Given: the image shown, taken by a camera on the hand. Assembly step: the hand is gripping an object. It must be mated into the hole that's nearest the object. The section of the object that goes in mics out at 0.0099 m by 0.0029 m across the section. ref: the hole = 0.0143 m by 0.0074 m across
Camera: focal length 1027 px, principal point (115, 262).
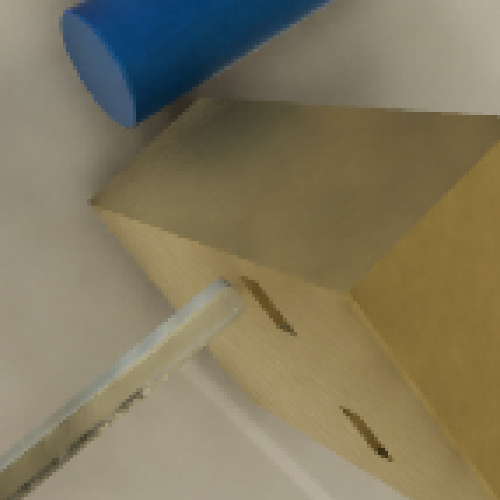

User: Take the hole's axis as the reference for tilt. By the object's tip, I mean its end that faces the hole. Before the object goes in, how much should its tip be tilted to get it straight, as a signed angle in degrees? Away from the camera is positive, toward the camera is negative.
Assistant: +9.7°
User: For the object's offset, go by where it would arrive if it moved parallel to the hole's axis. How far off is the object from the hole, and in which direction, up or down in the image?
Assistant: 5.8 mm up
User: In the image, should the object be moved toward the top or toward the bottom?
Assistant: Bottom
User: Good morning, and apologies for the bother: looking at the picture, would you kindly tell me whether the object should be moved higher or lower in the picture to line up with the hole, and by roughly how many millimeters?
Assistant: Lower, by 5.8 mm
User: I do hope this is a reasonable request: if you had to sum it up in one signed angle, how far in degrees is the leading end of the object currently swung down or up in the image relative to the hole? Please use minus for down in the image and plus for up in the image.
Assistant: -4.7°
